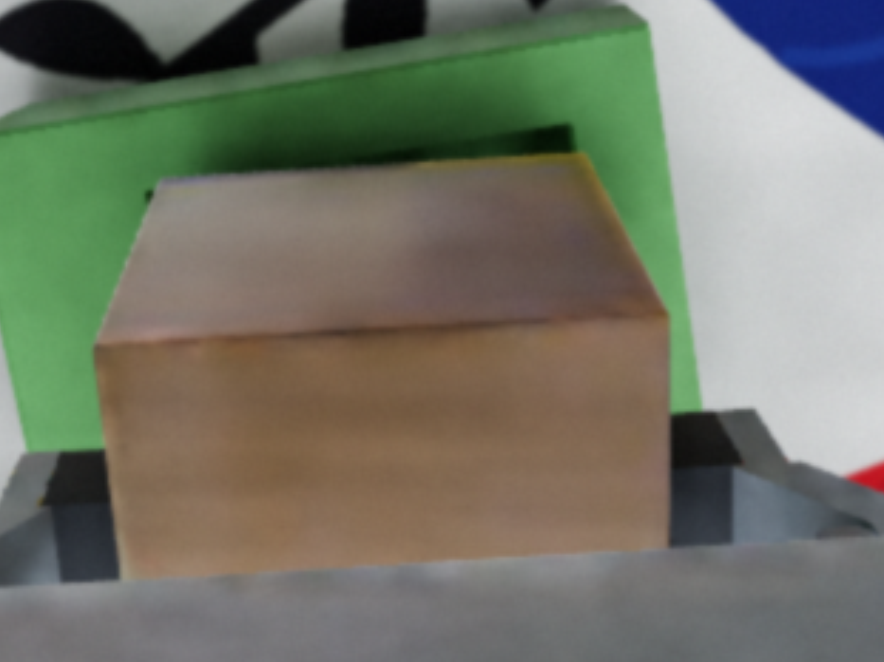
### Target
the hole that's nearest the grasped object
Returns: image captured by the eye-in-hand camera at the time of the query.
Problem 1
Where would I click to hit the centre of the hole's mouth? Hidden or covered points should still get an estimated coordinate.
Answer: [391, 364]
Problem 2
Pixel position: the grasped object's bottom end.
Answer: [384, 360]
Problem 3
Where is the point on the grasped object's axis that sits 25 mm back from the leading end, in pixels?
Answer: [388, 441]
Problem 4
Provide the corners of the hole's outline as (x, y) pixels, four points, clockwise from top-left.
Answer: [144, 190], [572, 122], [634, 536], [224, 587]
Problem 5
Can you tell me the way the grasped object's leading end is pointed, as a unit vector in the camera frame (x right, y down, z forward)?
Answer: [0.01, -0.31, 0.95]
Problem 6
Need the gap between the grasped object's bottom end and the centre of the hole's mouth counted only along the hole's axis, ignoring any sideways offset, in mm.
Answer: 6.5
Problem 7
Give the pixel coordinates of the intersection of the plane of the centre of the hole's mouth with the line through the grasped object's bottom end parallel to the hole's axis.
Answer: [386, 346]
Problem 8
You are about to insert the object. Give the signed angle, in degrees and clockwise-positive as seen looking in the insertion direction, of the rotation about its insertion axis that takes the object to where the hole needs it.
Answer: -7°
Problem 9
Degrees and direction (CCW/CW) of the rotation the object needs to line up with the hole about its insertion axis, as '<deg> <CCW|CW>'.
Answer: 7 CCW
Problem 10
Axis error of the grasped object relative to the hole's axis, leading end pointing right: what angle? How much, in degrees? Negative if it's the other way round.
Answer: -6
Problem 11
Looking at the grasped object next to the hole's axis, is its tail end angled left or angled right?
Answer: right
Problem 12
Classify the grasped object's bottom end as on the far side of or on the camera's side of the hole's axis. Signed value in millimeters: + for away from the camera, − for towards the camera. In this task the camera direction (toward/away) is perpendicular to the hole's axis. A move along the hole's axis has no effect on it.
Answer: -2.6
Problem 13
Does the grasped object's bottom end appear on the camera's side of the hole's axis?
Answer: yes
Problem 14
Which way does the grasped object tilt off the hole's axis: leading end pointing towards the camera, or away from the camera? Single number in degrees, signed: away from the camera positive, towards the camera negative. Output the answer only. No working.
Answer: -6
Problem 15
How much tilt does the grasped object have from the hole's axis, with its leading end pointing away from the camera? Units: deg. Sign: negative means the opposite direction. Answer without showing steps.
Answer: -6
